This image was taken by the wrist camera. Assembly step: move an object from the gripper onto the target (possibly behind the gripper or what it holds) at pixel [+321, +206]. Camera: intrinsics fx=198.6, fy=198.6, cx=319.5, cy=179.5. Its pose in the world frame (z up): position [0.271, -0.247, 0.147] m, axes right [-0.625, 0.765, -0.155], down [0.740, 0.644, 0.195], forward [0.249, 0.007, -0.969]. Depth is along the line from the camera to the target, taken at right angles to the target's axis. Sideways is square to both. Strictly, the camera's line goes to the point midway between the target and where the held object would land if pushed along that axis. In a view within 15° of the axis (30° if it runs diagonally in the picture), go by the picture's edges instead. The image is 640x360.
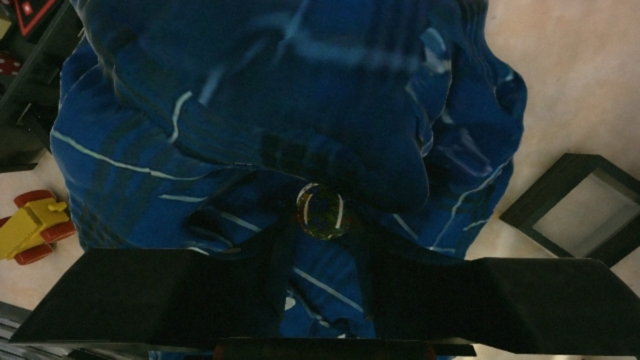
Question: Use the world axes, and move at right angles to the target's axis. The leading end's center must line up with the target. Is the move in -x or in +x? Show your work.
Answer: Move right ≈ -4.4 mm, along [-0.31, 0.95, 0.00]
Move away from the camera ≈ 1.8 mm, along [0.95, 0.31, 0.00]
x: -4.4 × -0.31 + 1.8 × 0.95 = 3.1 mm
=> +x

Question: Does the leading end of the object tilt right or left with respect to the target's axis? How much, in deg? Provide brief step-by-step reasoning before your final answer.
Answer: Leading end at [325, 211]
10 mm back along its center line: [325, 217]
If it were straight, that would be at [323, 216]
The difference has a component of 1.8 px right
At about 1.44 px/mm, that's 1.8 / 1.44 = 1.2 mm
Its tail end leans asin(1.2 / 10) = 7° that way, so its leading end points left
=> left, 7°

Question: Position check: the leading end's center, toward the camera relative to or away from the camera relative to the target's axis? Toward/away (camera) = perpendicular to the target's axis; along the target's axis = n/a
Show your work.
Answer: Leading end at [325, 211], target at [321, 206]
Gap along the axis ≈ 12.7 mm
Pushed straight on, it lands at [327, 206]
Its miss has a component of 2.1 px toward the camera
Scale that way ≈ 1.16 px/mm
Offset = 2.1 / 1.16 = 1.8 mm
=> toward

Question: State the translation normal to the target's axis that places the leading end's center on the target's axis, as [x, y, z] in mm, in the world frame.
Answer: [3.1, -3.6, 0.0]

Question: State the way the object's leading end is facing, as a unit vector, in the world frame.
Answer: [0.08, -0.10, -0.99]

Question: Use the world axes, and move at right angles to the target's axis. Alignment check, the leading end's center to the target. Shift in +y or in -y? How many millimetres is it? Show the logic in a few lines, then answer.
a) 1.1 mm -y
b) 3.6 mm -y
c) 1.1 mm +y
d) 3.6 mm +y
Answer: Move right ≈ -4.4 mm, along [-0.31, 0.95, 0.00]
Move away from the camera ≈ 1.8 mm, along [0.95, 0.31, 0.00]
y: -4.4 × 0.95 + 1.8 × 0.31 = -3.6 mm
=> b

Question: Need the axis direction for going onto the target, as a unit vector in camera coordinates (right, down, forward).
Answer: [0.15, -0.19, 0.97]

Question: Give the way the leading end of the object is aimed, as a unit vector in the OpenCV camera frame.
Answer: [0.02, -0.20, 0.98]

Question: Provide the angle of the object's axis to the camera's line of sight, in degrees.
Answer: 21°

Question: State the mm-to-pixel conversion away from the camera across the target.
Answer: 1.2
